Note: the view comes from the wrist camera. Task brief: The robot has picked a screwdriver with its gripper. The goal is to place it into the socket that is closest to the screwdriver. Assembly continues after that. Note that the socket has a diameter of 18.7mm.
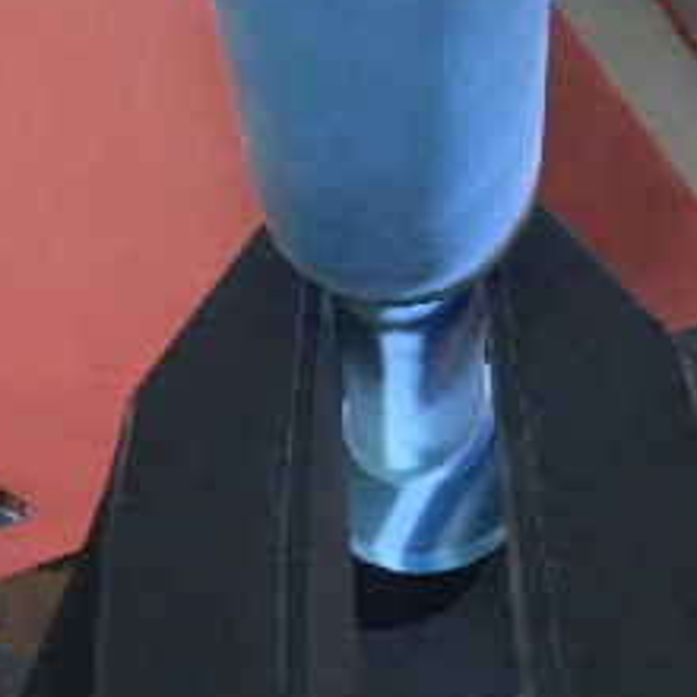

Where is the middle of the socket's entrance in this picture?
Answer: (376, 501)

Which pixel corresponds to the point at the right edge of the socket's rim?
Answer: (504, 499)

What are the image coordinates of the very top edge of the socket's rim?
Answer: (376, 378)

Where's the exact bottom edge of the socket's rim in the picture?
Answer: (376, 631)

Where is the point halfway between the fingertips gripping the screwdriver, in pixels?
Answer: (402, 230)

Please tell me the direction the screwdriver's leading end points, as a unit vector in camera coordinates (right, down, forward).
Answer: [0.05, 0.49, 0.87]

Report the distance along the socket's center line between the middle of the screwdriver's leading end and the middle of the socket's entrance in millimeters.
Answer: Can't tell exactly when looking along the axis: probably 0 to 4 mm. A side view would help.

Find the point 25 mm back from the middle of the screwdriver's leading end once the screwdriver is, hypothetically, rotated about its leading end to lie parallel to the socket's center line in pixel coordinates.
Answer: (408, 344)

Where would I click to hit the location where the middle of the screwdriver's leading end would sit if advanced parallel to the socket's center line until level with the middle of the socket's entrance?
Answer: (421, 465)

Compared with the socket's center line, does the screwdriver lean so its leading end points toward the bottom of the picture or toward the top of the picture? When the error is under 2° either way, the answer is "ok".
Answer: Down

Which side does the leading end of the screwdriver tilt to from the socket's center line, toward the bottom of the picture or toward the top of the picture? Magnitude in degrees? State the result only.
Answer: Down, 6.3°

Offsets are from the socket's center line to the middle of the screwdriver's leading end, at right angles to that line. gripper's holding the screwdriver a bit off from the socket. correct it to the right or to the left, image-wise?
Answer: to the left

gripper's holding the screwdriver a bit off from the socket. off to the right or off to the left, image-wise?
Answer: to the right

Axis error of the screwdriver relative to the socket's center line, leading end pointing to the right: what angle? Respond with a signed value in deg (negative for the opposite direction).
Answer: -0.5

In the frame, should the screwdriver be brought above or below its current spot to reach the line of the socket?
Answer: Below

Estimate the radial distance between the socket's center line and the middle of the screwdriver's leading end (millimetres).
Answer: 4.2 mm
